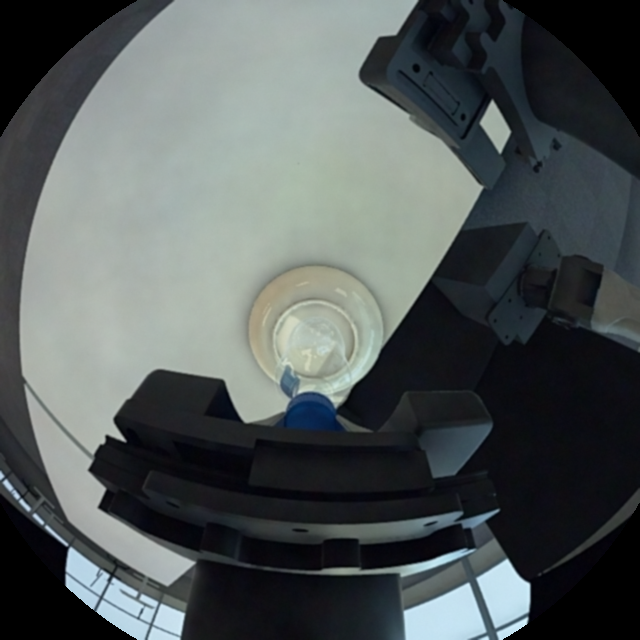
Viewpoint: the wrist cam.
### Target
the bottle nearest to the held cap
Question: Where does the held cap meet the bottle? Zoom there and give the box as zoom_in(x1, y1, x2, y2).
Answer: zoom_in(250, 360, 350, 460)
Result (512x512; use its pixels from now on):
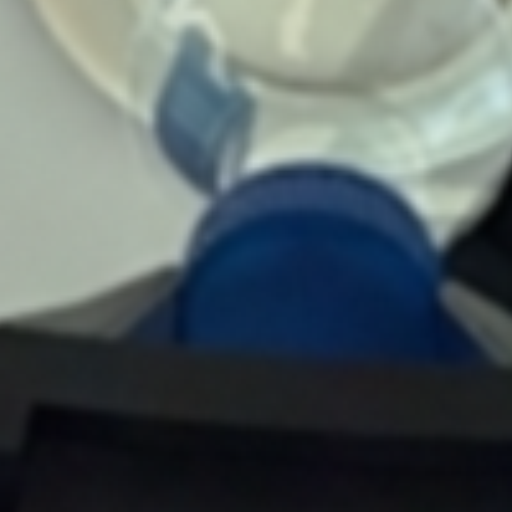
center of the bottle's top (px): [312, 242]
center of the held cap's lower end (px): [311, 276]
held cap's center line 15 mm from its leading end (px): [306, 333]
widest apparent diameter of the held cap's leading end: 257 px
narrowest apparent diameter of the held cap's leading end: 223 px
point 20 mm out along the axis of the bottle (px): [305, 332]
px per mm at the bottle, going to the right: 7.6
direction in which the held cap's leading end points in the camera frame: [0.01, -0.10, 1.00]
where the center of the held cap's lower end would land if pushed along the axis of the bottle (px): [315, 228]
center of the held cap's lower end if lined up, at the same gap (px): [308, 289]

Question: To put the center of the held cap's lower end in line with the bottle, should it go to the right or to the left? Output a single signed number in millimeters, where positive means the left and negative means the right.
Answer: 0.3

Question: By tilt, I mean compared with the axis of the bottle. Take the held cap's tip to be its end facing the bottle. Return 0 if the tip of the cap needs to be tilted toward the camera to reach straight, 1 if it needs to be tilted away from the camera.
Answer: 0

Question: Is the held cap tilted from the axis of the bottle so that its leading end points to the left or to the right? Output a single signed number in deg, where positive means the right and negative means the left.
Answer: 1

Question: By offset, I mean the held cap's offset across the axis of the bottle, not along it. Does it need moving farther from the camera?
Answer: Yes.

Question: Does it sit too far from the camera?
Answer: No.
